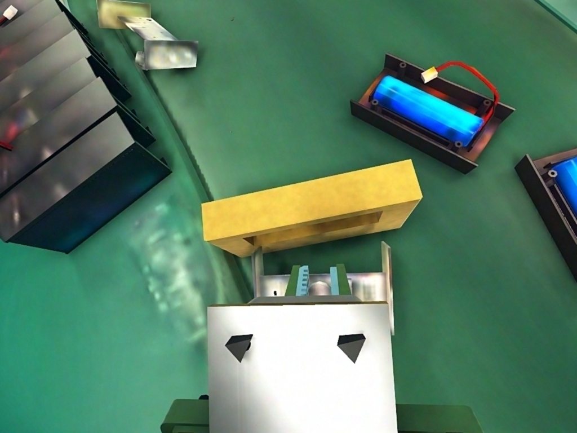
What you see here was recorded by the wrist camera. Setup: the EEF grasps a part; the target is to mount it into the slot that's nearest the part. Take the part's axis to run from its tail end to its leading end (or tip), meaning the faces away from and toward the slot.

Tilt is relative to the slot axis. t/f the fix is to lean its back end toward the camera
true

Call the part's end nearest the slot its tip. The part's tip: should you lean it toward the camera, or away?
away

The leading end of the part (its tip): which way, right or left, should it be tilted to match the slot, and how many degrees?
Left, 7°

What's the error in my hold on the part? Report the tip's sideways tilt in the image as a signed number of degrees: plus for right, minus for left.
7°

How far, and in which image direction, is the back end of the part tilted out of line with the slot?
7° to the left

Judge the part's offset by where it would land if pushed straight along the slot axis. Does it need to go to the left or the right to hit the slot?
left
